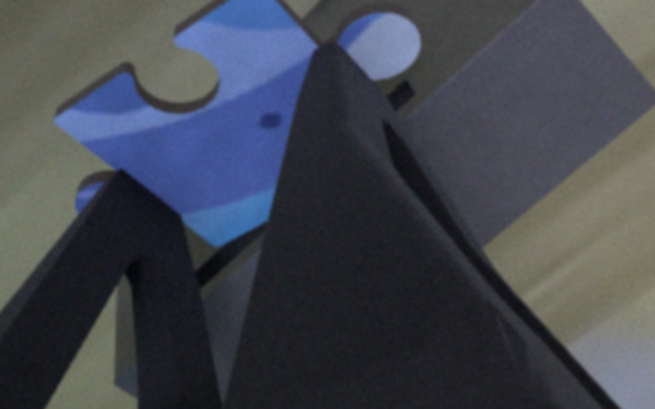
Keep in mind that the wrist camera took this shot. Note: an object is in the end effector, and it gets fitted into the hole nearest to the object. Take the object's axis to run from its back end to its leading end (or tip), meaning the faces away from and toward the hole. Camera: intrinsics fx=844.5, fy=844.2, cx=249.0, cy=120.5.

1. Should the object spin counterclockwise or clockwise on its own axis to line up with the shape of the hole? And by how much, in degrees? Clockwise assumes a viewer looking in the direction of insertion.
15° counterclockwise

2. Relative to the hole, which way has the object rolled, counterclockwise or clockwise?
clockwise

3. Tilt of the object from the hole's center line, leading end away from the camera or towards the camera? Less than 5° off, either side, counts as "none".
away

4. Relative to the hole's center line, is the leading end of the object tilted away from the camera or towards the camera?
away

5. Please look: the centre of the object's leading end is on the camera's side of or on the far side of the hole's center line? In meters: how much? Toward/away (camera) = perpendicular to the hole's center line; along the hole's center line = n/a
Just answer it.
0.015 m to the camera's side
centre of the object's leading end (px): [306, 194]
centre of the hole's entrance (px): [276, 209]
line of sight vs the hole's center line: 62°
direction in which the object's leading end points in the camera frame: [0.62, 0.57, 0.54]
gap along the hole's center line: 0.005 m
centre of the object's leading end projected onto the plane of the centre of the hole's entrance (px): [327, 210]
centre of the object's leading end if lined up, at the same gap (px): [256, 193]
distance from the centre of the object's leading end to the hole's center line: 0.016 m
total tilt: 10°
